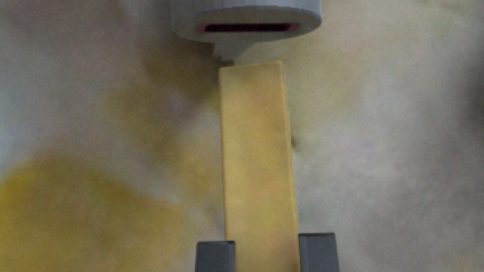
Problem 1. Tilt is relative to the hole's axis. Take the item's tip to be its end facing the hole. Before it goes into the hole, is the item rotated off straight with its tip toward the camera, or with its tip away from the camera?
It's rotated with its tip away from the camera.
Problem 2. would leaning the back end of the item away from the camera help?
yes
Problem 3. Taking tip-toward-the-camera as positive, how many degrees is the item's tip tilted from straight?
-14 degrees
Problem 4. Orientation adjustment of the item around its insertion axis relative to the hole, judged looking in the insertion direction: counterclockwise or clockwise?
clockwise
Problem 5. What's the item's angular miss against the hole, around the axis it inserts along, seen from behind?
17 degrees counterclockwise
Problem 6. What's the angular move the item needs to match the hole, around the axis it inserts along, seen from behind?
17 degrees clockwise
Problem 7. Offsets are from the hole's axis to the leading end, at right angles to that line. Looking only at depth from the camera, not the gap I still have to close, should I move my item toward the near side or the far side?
Toward the far side.
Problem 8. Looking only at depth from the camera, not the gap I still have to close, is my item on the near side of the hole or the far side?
It's on the near side.
